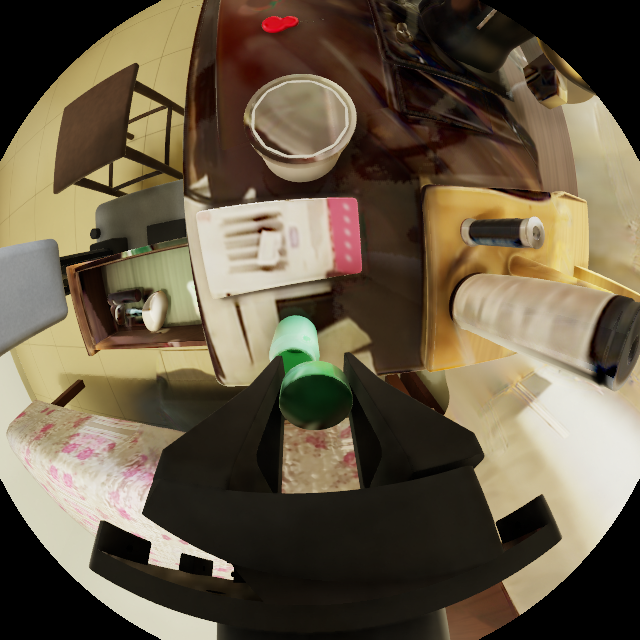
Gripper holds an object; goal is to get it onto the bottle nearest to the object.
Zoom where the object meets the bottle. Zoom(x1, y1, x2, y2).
zoom(250, 290, 390, 430)
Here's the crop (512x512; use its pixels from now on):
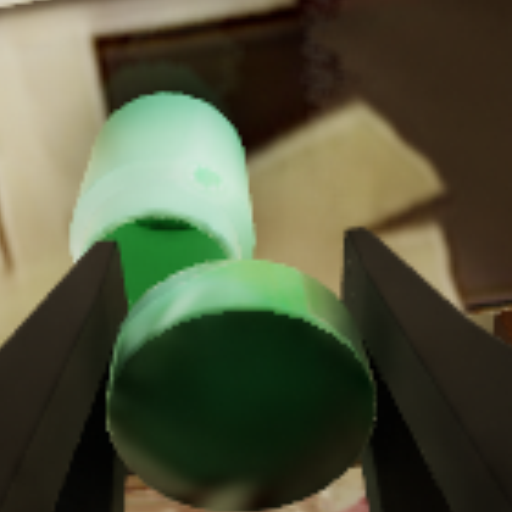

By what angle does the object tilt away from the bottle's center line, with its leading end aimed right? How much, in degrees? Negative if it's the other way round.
0

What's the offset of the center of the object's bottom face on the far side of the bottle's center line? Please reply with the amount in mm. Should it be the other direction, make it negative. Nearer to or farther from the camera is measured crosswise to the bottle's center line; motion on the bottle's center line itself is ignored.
-5.5

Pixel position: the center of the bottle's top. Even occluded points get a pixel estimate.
[158, 285]

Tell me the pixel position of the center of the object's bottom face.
[238, 363]

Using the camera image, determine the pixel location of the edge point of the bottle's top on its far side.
[160, 354]

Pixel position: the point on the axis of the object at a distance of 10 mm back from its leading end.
[242, 417]

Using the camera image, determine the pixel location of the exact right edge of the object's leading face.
[361, 361]

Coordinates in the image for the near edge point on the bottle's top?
[157, 208]

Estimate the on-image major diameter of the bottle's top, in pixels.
169 px

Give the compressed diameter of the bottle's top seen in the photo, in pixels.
144 px

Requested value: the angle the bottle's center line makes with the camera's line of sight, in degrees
31°

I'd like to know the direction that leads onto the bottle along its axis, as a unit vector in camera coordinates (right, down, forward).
[-0.06, -0.33, 0.94]

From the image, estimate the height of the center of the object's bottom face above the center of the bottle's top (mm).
27.7 mm

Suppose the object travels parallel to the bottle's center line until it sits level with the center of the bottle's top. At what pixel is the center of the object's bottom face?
[229, 253]

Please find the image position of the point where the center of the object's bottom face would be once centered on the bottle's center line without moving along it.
[151, 399]

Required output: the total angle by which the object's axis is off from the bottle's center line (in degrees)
1°
